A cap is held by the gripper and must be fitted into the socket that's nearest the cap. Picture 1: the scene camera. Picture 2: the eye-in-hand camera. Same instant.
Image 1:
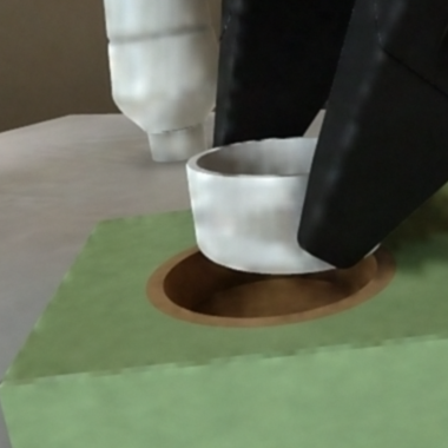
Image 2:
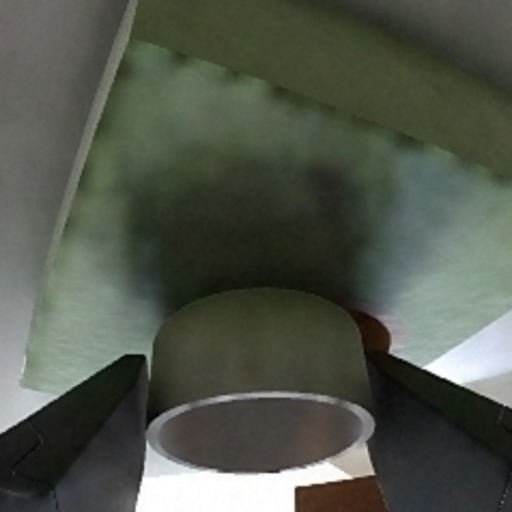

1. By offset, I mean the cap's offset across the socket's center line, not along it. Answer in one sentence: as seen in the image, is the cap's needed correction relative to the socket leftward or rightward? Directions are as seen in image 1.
Its needed correction is leftward.
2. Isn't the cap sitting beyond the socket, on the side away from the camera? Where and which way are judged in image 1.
Yes
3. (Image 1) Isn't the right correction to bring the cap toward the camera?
Yes
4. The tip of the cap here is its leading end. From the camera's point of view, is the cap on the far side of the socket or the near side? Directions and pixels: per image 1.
The far side
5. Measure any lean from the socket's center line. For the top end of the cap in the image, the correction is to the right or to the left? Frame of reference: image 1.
left
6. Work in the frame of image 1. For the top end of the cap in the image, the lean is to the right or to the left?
right
